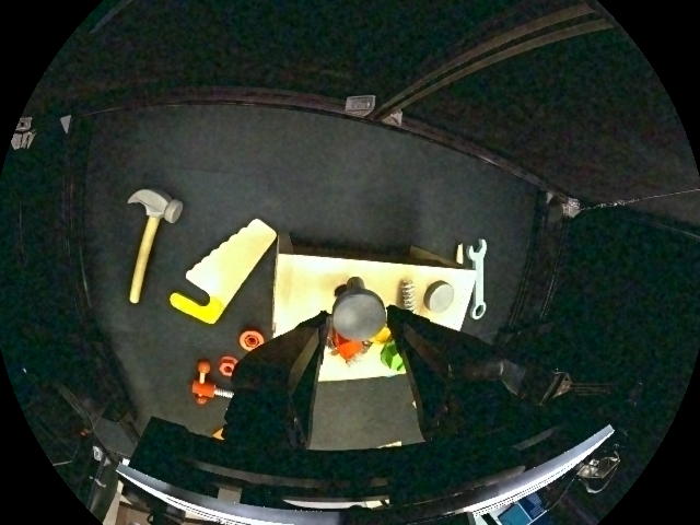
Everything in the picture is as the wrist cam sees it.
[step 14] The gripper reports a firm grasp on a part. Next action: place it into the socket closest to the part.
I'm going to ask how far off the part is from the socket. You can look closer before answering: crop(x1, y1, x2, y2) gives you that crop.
crop(310, 230, 420, 340)
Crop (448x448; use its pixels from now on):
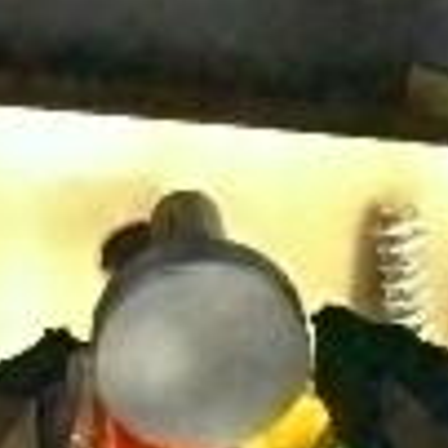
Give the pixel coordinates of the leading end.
[186, 222]
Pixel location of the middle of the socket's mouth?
[138, 259]
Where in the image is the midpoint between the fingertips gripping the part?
[199, 340]
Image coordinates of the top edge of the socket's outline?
[137, 222]
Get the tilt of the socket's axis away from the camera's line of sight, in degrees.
27.6°
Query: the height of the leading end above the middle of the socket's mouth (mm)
11.3 mm
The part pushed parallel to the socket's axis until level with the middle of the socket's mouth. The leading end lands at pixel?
[168, 203]
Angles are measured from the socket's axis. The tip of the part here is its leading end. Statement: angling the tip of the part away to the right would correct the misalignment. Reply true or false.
false
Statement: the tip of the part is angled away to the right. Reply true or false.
true
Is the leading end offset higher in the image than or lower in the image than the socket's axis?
Higher
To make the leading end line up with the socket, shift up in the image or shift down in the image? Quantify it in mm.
Down, 11.5 mm
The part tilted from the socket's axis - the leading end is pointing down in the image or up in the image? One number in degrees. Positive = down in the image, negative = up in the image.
-1.2
